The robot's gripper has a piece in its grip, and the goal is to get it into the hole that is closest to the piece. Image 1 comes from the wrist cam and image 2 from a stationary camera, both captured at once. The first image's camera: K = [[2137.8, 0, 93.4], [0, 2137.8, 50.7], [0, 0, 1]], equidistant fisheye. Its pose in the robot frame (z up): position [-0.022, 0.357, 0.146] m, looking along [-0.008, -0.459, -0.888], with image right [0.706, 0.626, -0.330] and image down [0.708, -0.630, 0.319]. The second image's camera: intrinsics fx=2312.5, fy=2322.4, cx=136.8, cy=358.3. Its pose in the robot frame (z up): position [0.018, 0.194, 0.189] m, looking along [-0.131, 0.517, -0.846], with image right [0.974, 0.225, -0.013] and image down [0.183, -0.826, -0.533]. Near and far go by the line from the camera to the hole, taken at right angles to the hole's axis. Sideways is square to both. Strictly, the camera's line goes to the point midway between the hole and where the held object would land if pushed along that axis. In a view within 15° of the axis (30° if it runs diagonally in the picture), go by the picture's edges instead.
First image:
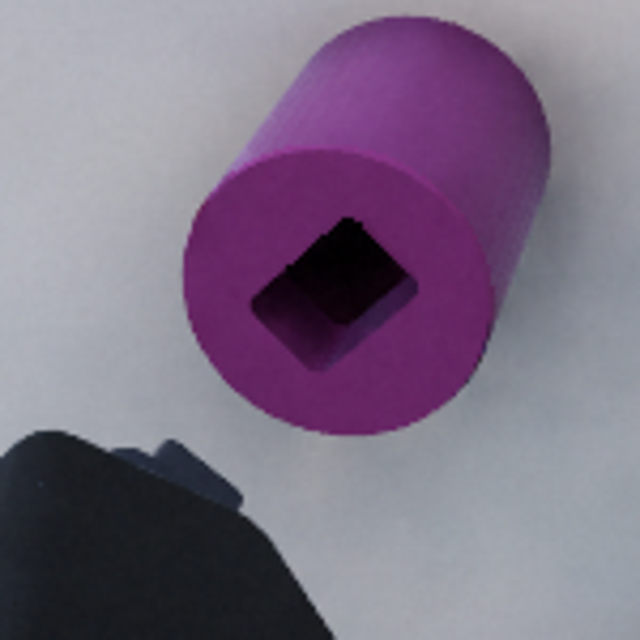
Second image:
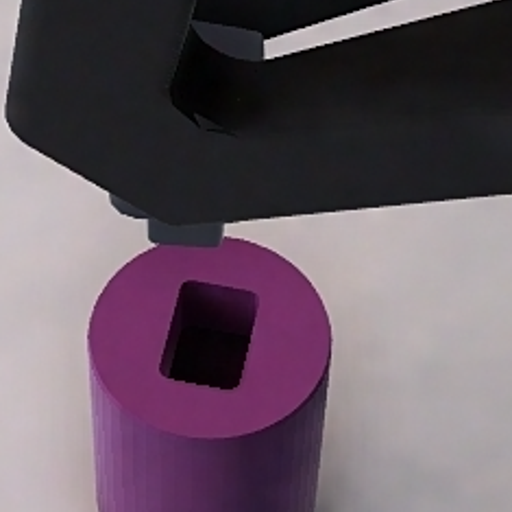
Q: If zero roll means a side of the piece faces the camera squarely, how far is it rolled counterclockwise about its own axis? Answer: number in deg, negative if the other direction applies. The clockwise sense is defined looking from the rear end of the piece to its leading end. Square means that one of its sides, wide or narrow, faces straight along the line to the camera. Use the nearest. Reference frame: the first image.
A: -9

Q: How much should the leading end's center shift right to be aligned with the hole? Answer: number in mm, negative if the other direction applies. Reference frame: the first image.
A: 2.1

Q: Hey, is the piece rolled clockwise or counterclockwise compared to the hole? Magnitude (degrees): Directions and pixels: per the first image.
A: counterclockwise, 7°

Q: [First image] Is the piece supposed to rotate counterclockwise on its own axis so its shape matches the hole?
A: no

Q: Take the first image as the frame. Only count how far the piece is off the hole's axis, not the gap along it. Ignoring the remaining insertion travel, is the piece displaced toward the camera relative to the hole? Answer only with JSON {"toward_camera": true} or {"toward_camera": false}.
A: {"toward_camera": false}

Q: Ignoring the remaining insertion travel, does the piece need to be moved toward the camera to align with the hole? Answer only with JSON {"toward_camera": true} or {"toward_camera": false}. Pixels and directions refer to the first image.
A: {"toward_camera": true}
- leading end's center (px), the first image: [164, 515]
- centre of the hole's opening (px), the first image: [333, 297]
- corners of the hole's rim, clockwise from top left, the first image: [243, 304], [349, 212], [425, 289], [317, 378]
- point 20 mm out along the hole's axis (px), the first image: [247, 451]
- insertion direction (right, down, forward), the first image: [0.33, -0.32, 0.89]
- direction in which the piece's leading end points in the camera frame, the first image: [0.33, -0.30, 0.89]
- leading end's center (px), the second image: [189, 198]
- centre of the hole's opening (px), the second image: [209, 334]
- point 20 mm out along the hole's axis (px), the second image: [213, 189]
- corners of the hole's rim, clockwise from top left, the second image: [182, 278], [261, 292], [237, 391], [156, 376]
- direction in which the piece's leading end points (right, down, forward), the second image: [0.02, 0.55, 0.84]
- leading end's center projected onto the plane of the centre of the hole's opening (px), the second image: [187, 373]
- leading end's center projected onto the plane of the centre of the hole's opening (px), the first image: [278, 324]
